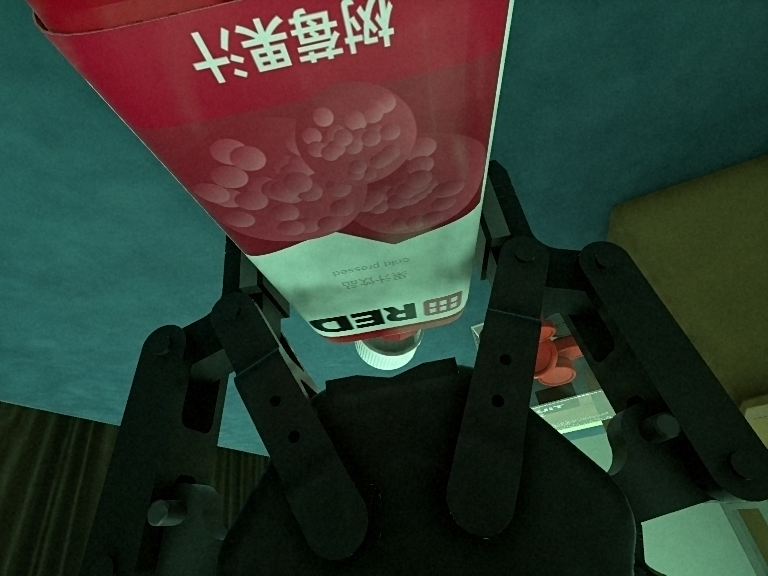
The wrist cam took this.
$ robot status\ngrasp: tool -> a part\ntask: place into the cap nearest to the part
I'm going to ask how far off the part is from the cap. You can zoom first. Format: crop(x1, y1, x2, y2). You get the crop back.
crop(260, 90, 570, 400)
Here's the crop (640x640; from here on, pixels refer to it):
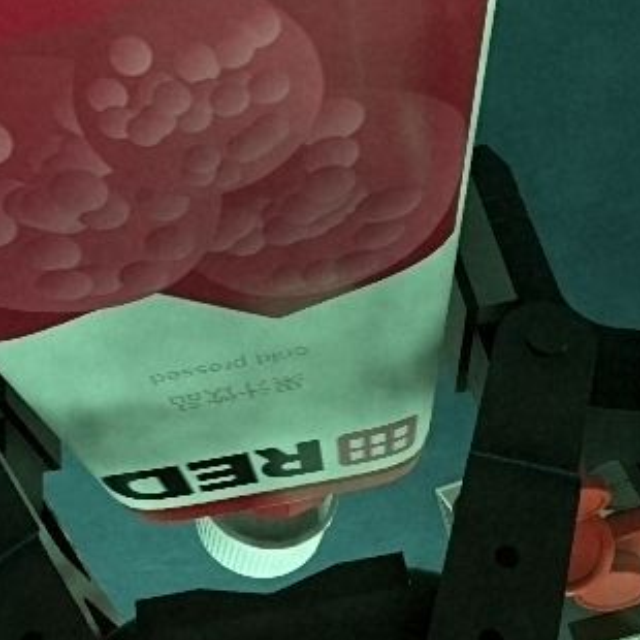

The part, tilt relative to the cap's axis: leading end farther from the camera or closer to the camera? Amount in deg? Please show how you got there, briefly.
Leading end at [279, 453]
50 mm back along its center line: [253, 362]
If it were straight, that would be at [313, 328]
The difference has a component of 42.6 px closer to the camera
At about 3.99 px/mm, that's 42.6 / 3.99 = 10.7 mm
Its tail end leans asin(10.7 / 50) = 12° that way, so its leading end points farther from the camera
=> farther, 12°

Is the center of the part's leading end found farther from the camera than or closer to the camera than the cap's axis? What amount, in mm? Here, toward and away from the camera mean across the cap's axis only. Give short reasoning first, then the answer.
Leading end at [279, 453], cap at [268, 482]
Gap along the axis ≈ 18.1 mm
Pushed straight in, it lands at [269, 487]
Its miss has a component of 4.7 px closer to the camera
Scale that way ≈ 3.29 px/mm
Offset = 4.7 / 3.29 = 1.4 mm
=> closer, 1.4 mm
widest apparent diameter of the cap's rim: 130 px
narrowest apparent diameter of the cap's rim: 113 px
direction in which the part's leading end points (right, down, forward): [0.13, 0.40, 0.91]
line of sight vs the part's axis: 22°
